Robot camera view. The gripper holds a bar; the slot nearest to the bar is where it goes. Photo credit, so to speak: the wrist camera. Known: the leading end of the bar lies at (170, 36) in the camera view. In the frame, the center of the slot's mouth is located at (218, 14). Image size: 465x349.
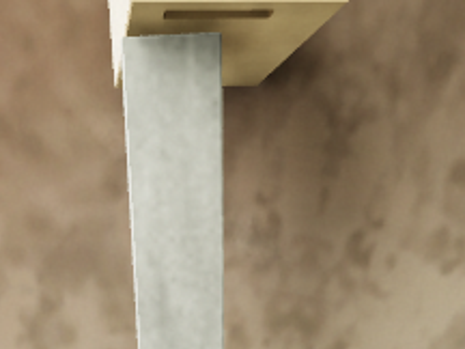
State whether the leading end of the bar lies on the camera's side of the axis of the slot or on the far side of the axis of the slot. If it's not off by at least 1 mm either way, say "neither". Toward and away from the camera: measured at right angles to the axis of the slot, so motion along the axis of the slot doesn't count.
far side
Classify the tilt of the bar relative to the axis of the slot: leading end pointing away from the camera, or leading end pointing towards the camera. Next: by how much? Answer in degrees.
away, 2°
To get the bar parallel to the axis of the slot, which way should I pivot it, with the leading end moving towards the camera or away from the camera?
towards
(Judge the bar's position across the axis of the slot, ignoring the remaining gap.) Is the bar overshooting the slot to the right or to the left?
left
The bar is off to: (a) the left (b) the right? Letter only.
a
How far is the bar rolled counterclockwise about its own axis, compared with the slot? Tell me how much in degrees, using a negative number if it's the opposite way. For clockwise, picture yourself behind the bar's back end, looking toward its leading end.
8
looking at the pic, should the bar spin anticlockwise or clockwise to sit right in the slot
clockwise
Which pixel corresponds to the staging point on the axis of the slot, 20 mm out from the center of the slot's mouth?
(219, 114)
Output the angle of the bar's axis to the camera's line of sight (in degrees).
71°
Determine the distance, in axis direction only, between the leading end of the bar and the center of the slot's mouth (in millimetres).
1 mm
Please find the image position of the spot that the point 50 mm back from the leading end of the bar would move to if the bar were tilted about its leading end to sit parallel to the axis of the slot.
(179, 252)
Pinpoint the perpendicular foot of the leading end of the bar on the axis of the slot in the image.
(218, 21)
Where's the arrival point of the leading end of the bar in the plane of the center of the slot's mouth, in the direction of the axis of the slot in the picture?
(170, 29)
